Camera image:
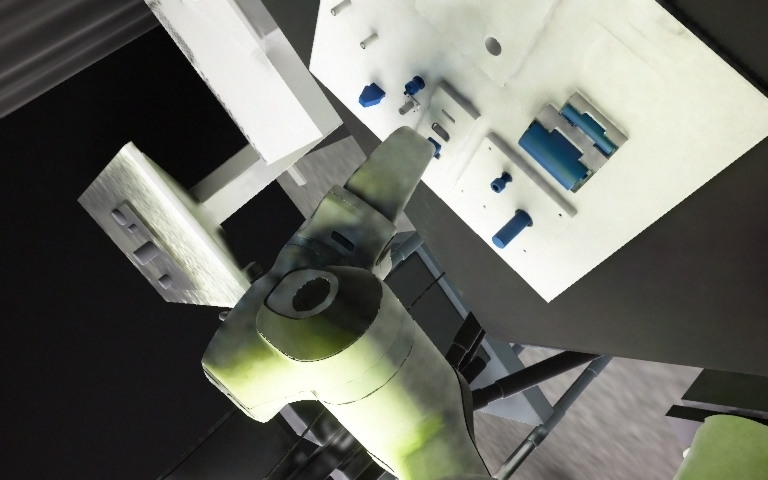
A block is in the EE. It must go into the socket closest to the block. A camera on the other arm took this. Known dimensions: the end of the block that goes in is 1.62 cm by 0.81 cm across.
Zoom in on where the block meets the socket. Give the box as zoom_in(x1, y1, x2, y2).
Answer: zoom_in(410, 80, 510, 180)
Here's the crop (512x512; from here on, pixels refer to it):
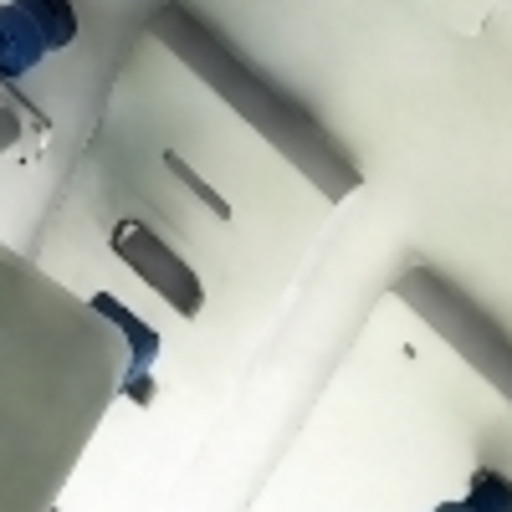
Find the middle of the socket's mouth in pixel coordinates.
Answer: [158, 266]
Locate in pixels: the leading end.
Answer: [128, 324]
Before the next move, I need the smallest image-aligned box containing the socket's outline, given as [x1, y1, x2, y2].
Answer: [116, 224, 198, 312]
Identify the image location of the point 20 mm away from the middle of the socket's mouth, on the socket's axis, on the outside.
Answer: [90, 323]
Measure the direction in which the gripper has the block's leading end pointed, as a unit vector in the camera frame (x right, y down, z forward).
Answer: [0.68, -0.61, 0.41]
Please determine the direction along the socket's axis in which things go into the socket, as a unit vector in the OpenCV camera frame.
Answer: [0.69, -0.61, 0.40]
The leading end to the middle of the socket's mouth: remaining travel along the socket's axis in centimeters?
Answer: 1.35 cm
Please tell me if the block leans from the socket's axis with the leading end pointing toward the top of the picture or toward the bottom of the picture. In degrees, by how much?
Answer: 1° up
